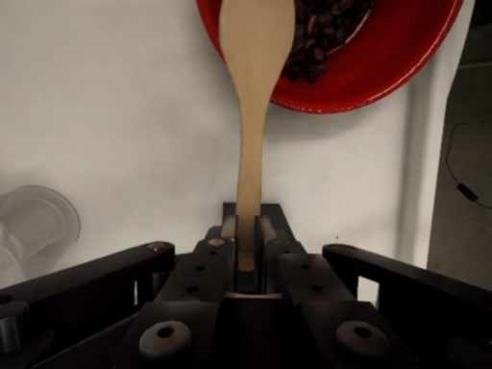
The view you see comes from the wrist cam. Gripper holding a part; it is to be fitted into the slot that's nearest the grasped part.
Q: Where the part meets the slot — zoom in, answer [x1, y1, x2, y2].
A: [200, 160, 340, 300]
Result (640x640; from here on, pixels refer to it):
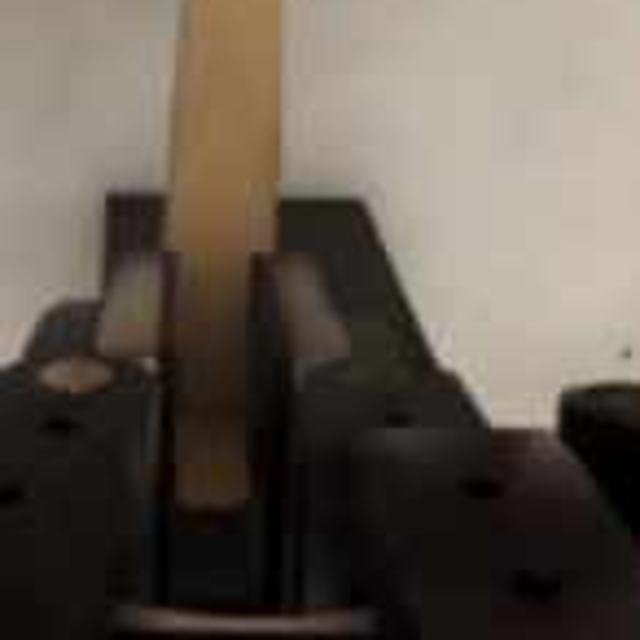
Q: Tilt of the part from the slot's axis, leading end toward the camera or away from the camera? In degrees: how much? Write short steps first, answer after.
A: If it were straight, the part would be seen about 55° from end-on
It's seen about 56° from end-on
Its back end leans 56 - 55 = 1° away from the camera, so its leading end points toward the camera
So: Toward, 1°
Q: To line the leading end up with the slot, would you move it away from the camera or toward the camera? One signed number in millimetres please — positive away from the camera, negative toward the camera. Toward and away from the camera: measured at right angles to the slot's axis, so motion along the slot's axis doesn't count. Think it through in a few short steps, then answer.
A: Leading end at [209, 504], slot at [232, 615]
Gap along the axis ≈ 10.6 mm
Pushed straight in, it lands at [205, 584]
Its miss has a component of 28.1 px away from the camera
Scale that way ≈ 5.96 px/mm
Offset = 28.1 / 5.96 = 4.7 mm
So: -4.7
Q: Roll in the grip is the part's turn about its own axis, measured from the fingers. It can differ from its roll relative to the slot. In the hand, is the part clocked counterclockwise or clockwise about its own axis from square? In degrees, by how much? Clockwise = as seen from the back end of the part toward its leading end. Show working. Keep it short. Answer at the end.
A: Across its leading end, its midline runs from [171, 503] to [247, 506]
Square in the fingers, that would run from [171, 503] to [247, 505]
So it's rolled about 1° clockwise
So: Clockwise, 1°
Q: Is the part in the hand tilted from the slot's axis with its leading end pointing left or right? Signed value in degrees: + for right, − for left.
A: 1
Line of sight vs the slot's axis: 51°
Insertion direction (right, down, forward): [-0.05, 0.95, 0.31]
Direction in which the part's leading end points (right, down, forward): [-0.04, 0.95, 0.29]
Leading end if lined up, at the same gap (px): [238, 533]
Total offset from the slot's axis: 5.8 mm
